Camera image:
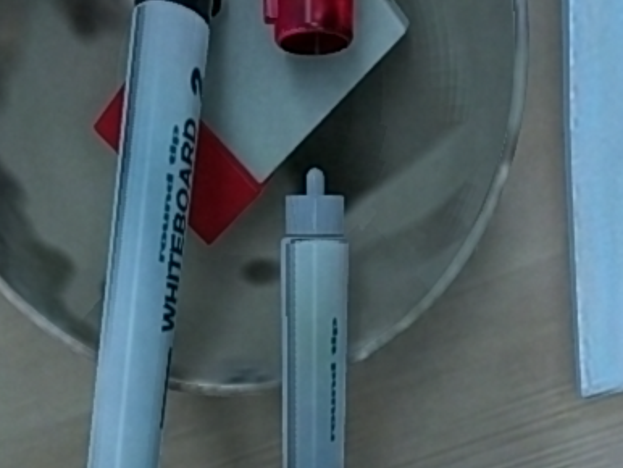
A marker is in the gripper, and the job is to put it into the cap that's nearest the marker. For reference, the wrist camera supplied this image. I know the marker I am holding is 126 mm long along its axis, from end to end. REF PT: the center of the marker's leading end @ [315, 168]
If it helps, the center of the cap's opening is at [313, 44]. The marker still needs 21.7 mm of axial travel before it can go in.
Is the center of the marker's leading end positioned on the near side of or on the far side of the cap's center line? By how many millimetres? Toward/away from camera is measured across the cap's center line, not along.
near side, 2.2 mm
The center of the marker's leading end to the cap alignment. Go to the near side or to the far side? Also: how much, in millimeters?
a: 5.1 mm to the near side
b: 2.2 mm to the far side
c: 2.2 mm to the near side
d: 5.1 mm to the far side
b
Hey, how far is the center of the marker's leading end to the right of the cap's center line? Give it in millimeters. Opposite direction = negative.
0.1
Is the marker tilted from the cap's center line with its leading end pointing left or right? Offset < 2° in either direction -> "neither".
neither
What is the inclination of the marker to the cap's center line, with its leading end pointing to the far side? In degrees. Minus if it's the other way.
-4.0
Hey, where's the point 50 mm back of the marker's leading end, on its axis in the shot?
[313, 417]
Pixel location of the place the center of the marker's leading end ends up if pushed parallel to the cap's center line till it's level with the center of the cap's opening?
[314, 40]
